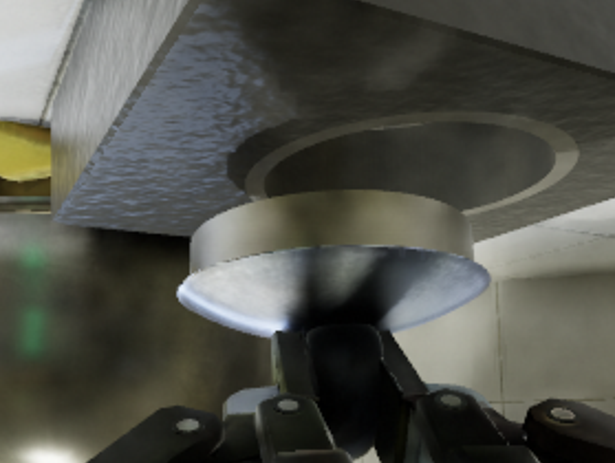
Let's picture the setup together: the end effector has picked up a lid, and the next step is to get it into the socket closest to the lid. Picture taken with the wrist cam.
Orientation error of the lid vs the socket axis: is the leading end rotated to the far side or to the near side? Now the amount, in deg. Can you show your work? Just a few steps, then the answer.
If it were straight, the lid would be seen about 76° from end-on
It's seen about 71° from end-on
Its tail end leans 76 - 71 = 5° to the near side, so its leading end points to the far side
Answer: 5° to the far side
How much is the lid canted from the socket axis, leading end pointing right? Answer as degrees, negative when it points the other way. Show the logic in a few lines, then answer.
Leading end at (327, 245)
30 mm back along its center line: (331, 364)
If it were straight, that would be at (330, 365)
The difference has a component of 1.3 px right
At about 4.14 px/mm, that's 1.3 / 4.14 = 0.3 mm
Its tail end leans asin(0.3 / 30) = 1° that way, so its leading end points left
Answer: -1
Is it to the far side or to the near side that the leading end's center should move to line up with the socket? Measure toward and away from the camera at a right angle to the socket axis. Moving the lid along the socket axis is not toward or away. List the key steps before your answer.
Leading end at (327, 245), socket at (402, 181)
Gap along the axis ≈ 20.9 mm
Pushed straight in, it lands at (325, 163)
Its miss has a component of 24.4 px to the near side
Scale that way ≈ 1.32 px/mm
Offset = 24.4 / 1.32 = 18.5 mm
Answer: far side
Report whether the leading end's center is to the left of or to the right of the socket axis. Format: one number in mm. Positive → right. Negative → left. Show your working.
Leading end at (327, 245), socket at (402, 181)
Gap along the axis ≈ 20.9 mm
Pushed straight in, it lands at (325, 163)
Its miss has a component of 76.6 px left
Scale that way ≈ 3.9 px/mm
Offset = 76.6 / 3.9 = 19.6 mm
Answer: -19.6
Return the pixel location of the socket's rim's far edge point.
(397, 220)
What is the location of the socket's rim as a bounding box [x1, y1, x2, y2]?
[263, 122, 555, 221]
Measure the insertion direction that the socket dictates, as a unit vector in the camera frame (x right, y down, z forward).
[-0.02, -1.00, 0.08]
